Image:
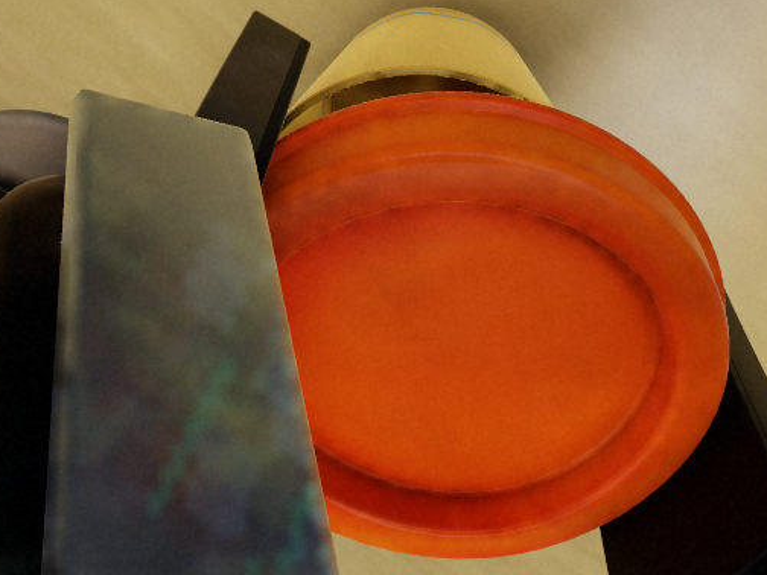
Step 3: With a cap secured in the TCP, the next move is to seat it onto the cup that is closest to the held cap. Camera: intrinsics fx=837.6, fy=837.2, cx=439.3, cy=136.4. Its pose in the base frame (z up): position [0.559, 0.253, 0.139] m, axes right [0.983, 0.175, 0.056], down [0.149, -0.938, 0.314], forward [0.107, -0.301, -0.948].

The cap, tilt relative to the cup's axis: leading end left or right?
Right
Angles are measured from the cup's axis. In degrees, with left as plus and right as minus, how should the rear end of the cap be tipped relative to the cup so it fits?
-3.1°
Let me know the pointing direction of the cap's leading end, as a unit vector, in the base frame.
[0.00, 0.21, -0.98]
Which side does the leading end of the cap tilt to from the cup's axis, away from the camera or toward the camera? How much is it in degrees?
Toward, 11.5°
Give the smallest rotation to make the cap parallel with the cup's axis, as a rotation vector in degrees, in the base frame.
[-12, 0, 0]
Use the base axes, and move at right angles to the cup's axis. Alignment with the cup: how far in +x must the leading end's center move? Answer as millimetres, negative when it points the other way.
-2
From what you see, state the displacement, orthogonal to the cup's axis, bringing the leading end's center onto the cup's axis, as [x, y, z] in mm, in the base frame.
[-2.0, -0.4, 0.0]
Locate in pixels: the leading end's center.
x=452, y=329
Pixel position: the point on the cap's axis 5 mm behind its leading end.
x=454, y=367
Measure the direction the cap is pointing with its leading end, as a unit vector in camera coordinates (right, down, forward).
[-0.02, -0.50, 0.86]
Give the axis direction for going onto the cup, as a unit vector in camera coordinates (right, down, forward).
[-0.06, -0.31, 0.95]
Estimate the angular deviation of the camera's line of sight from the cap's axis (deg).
43.1°
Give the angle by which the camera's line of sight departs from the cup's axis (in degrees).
26.6°
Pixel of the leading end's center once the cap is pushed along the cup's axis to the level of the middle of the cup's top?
x=443, y=255
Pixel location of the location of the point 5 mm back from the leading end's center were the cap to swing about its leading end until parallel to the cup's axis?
x=456, y=358
